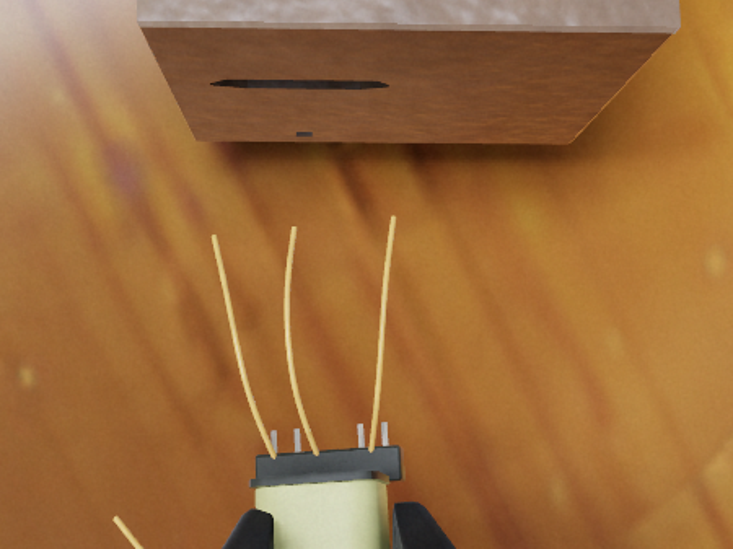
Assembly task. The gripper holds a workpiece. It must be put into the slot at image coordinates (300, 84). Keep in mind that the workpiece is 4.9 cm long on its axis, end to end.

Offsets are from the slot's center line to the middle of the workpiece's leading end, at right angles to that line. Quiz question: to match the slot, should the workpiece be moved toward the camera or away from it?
Away from it
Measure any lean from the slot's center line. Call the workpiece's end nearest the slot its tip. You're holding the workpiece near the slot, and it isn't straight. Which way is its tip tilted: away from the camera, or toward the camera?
away
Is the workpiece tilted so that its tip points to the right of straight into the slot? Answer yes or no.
no
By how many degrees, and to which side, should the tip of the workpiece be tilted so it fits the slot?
3° to the right
